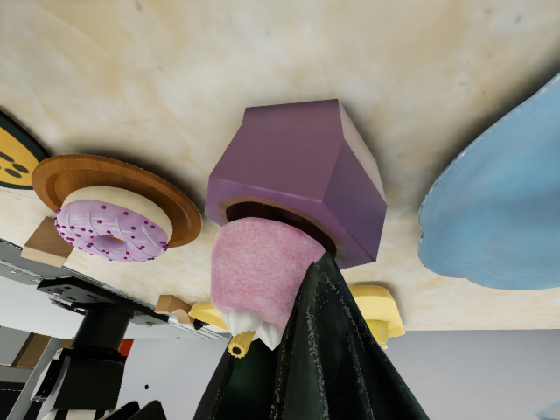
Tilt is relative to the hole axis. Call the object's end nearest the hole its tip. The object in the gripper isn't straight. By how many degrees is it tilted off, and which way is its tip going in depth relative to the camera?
9°, tip away from the camera
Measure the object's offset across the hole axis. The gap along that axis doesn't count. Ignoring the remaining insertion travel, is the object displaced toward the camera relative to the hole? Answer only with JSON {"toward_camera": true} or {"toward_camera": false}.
{"toward_camera": true}
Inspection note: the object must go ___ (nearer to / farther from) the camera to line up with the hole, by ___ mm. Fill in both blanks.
Farther from, 3 mm
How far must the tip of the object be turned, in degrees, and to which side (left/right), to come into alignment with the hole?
6 degrees, right
